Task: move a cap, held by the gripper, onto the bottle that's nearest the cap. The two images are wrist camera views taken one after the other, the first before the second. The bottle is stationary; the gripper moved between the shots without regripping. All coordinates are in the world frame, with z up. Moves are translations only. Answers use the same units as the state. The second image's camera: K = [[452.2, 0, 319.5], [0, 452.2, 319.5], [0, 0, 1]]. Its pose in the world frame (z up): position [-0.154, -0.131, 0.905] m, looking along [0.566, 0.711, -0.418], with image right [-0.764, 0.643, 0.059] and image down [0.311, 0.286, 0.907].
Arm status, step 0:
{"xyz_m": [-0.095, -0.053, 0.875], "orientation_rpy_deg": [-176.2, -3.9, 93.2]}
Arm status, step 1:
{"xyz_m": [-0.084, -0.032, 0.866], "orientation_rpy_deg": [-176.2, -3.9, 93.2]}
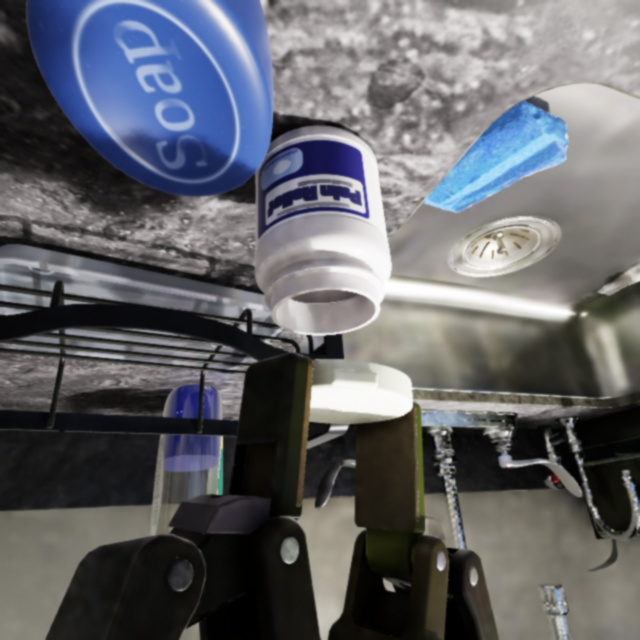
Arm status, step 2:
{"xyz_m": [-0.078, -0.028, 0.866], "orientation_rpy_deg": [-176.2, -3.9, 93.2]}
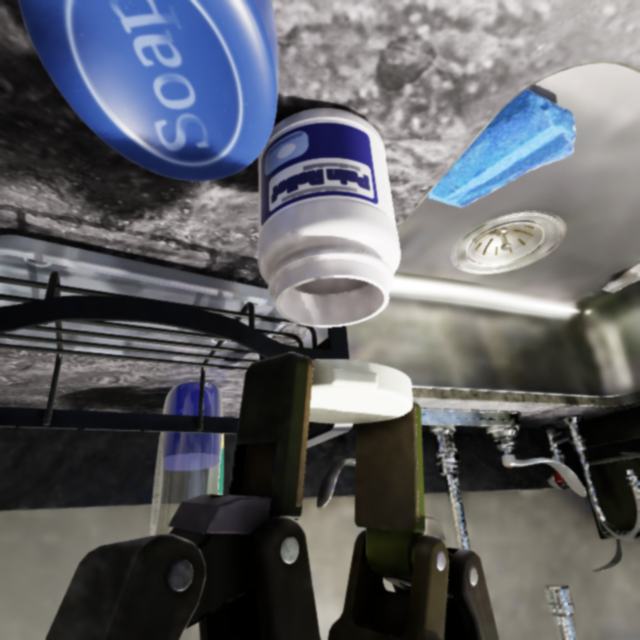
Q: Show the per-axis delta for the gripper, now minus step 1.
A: [0.006, 0.004, 0.000]
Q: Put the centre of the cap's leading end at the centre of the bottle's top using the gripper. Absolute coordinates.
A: [-0.077, -0.026, 0.839]
